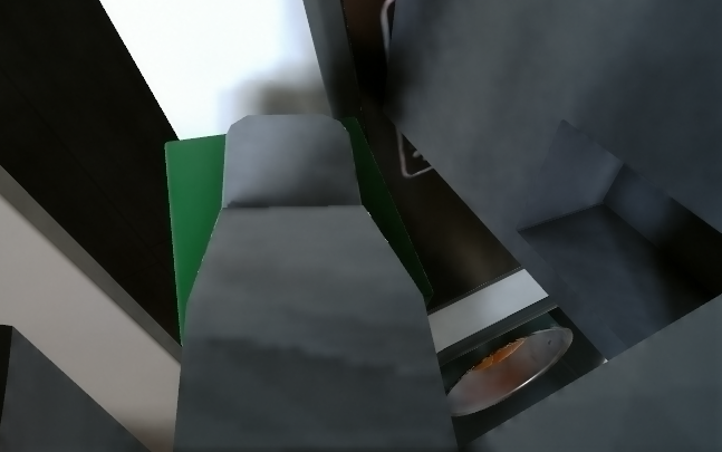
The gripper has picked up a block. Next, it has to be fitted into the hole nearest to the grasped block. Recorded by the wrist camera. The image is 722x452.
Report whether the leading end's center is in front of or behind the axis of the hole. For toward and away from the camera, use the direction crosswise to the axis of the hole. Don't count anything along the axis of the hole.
Behind
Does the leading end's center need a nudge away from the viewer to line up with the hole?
No
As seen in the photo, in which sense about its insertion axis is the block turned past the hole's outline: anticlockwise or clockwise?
clockwise
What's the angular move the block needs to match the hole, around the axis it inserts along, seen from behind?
9.2 degrees counterclockwise
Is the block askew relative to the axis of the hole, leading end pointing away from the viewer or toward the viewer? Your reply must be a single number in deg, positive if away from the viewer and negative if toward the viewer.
-2.5
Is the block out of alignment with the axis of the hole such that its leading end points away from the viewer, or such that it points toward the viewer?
Toward
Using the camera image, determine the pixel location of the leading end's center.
x=377, y=234
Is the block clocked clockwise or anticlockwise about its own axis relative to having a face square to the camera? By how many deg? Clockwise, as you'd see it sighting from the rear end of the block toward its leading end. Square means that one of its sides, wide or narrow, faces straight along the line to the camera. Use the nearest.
Anticlockwise, 30.5°
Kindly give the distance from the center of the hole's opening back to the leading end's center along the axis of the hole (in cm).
2.78 cm
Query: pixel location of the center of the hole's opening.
x=625, y=259
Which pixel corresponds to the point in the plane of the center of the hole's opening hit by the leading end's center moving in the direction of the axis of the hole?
x=499, y=197
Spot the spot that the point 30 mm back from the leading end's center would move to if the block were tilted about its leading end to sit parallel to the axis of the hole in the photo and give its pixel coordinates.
x=224, y=280
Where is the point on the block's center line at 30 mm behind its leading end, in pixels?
x=220, y=261
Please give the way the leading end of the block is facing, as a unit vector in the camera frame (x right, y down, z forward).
[0.97, -0.15, 0.17]
